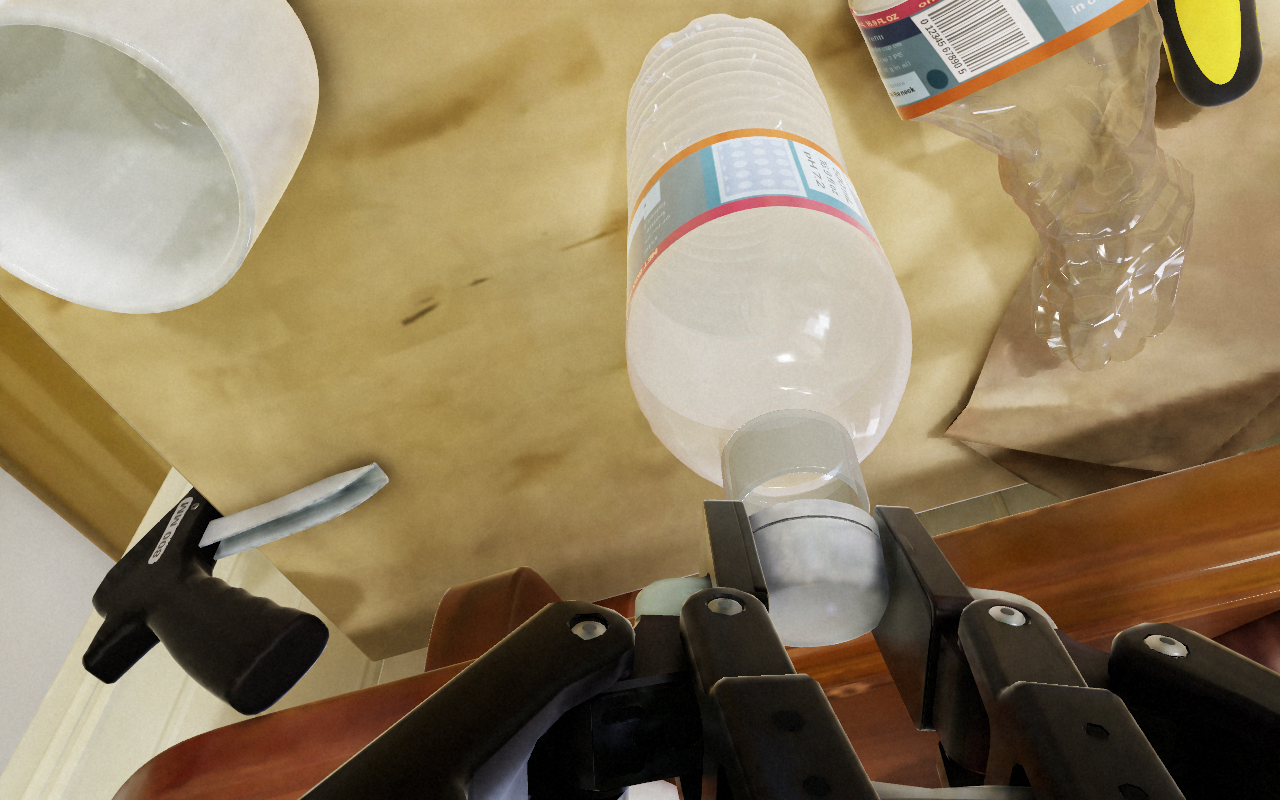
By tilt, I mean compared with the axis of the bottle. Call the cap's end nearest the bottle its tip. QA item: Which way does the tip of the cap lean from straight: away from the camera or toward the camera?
The tip leans 9° toward the camera.

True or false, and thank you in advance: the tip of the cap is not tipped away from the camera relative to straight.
True

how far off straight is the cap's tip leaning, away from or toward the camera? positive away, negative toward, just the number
-9°

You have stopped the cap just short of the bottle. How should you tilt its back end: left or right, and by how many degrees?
Right, 3°

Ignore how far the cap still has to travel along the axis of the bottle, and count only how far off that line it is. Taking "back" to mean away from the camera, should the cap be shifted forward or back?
forward
